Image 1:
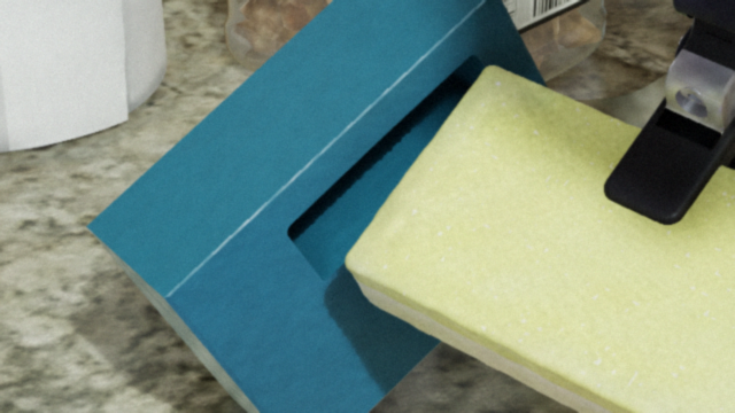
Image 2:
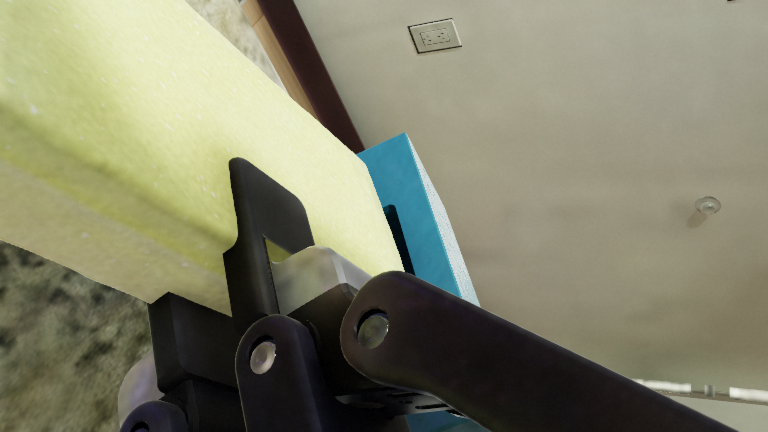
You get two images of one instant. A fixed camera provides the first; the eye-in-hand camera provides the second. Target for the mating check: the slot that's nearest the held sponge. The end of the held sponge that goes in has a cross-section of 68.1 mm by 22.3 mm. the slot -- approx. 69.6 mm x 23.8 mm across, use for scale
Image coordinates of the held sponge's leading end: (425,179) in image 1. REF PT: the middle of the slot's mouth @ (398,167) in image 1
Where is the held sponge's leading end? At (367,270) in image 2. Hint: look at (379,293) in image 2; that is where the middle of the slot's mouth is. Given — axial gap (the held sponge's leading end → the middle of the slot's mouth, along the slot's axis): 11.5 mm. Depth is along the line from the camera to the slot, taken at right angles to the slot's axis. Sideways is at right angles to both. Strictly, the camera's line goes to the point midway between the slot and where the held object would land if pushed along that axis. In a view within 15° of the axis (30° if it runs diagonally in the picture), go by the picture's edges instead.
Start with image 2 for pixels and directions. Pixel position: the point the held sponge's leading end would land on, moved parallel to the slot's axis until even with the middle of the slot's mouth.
(384,294)

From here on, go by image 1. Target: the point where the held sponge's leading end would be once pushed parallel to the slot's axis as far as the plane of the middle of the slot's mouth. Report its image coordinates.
(399,161)

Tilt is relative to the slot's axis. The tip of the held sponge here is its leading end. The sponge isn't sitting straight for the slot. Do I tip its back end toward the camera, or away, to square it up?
Toward

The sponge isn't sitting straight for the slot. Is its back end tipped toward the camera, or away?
Away

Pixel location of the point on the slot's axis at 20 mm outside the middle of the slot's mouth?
(444,198)

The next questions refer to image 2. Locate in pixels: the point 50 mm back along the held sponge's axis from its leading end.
(249,188)

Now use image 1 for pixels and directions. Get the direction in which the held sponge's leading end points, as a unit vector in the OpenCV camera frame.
[-0.77, -0.37, 0.52]

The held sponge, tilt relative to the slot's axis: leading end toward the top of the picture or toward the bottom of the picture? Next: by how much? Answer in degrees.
Down, 8 degrees

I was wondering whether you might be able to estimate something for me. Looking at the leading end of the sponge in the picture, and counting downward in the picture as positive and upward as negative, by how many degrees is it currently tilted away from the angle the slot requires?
+8°

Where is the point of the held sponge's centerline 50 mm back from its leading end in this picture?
(584,253)

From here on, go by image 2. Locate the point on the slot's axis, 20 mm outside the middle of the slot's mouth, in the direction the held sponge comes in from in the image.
(349,250)

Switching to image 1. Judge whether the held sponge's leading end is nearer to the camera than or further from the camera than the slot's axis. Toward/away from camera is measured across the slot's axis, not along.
Nearer

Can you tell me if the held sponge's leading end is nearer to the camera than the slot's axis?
Yes

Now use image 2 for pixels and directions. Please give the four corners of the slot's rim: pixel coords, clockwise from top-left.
(330,231), (395,202), (443,376), (358,410)

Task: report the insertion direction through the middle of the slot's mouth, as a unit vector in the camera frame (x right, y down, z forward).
[0.40, 0.65, 0.65]

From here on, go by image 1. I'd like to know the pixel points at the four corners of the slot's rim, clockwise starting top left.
(284,229), (475,50), (507,108), (323,283)

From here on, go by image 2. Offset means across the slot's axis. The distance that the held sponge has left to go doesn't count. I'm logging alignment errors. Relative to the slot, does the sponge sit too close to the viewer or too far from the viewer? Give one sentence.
It sits too close to the viewer.

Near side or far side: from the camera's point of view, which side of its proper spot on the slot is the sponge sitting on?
Near side

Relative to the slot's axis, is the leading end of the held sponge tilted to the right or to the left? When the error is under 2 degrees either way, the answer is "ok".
Right
